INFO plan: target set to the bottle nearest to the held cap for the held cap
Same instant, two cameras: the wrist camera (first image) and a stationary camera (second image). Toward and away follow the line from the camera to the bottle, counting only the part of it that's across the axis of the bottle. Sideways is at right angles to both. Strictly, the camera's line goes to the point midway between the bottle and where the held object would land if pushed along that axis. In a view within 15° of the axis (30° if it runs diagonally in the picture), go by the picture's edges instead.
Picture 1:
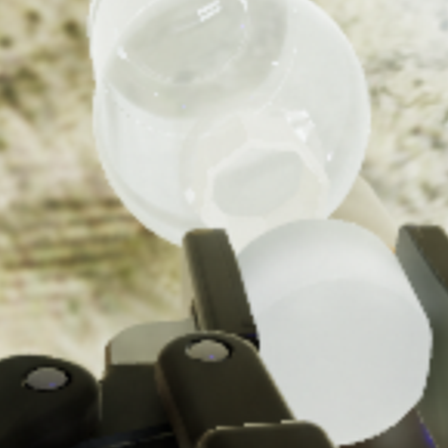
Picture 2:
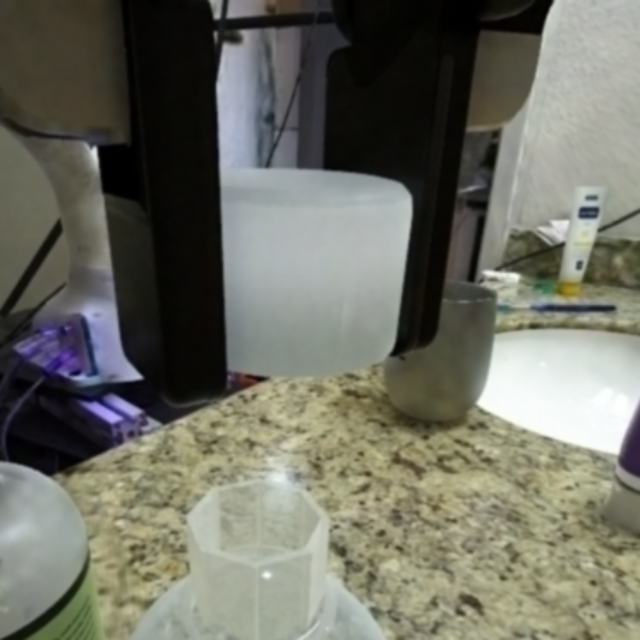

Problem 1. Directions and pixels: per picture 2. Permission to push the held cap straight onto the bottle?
Not yet. Tilt the held cap's rear end 3° to the far side, pivoting on its leading end. Move the held cap 4 mm left and 3 mm to the far side. Then guide it straight on.
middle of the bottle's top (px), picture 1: (265, 200)
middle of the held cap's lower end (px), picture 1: (309, 302)
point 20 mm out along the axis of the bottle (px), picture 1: (285, 244)
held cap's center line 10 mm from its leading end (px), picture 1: (322, 336)
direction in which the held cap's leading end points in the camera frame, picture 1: [0.00, -0.46, 0.89]
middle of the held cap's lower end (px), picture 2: (284, 332)
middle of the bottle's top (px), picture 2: (258, 517)
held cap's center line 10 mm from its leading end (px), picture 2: (288, 257)
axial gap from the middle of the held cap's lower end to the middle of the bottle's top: 33 mm
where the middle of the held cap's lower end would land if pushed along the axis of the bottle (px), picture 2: (279, 528)
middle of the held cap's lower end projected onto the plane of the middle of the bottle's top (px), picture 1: (274, 221)
